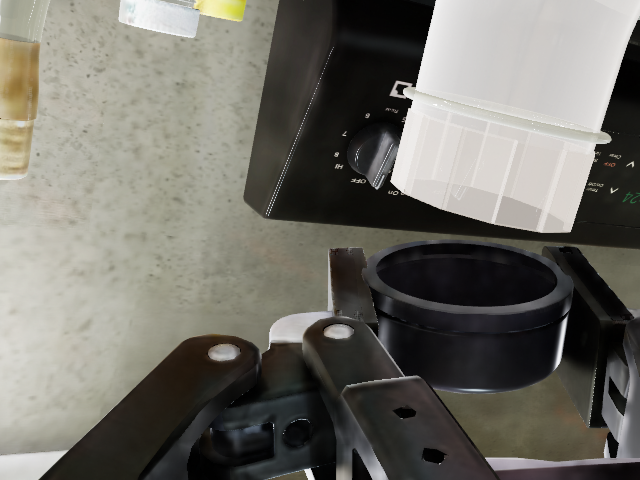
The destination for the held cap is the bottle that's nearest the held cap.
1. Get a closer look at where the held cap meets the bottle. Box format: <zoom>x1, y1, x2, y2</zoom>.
<zoom>300, 90, 640, 430</zoom>
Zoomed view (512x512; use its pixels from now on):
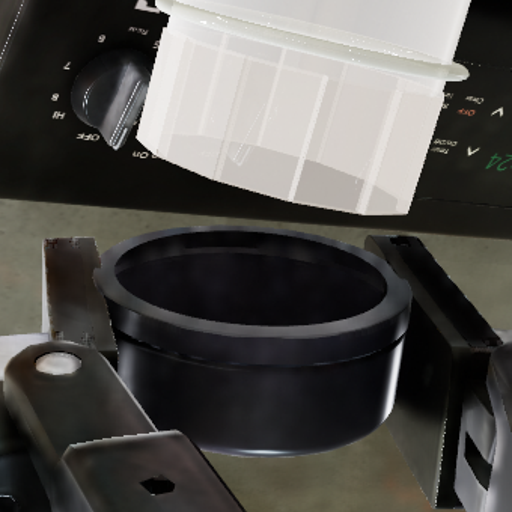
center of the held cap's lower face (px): (248, 272)
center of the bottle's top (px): (272, 169)
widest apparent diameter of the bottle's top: 280 px
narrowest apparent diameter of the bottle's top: 47 px
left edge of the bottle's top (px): (138, 134)
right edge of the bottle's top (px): (411, 206)
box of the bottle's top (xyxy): [138, 130, 409, 215]
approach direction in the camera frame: [0.21, -0.94, -0.26]
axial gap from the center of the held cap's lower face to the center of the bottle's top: 14.1 mm
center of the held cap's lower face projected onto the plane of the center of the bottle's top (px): (277, 170)
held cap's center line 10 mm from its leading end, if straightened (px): (229, 342)

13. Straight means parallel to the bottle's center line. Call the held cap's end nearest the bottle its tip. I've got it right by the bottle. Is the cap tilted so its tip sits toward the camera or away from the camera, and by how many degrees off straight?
Tip toward the camera, 6°

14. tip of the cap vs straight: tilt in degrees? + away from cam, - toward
-6°

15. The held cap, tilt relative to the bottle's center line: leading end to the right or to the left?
left

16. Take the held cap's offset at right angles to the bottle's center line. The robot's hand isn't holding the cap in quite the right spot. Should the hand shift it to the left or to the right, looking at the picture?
It should shift it to the left.

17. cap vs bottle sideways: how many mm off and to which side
0.7 mm, right
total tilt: 13°
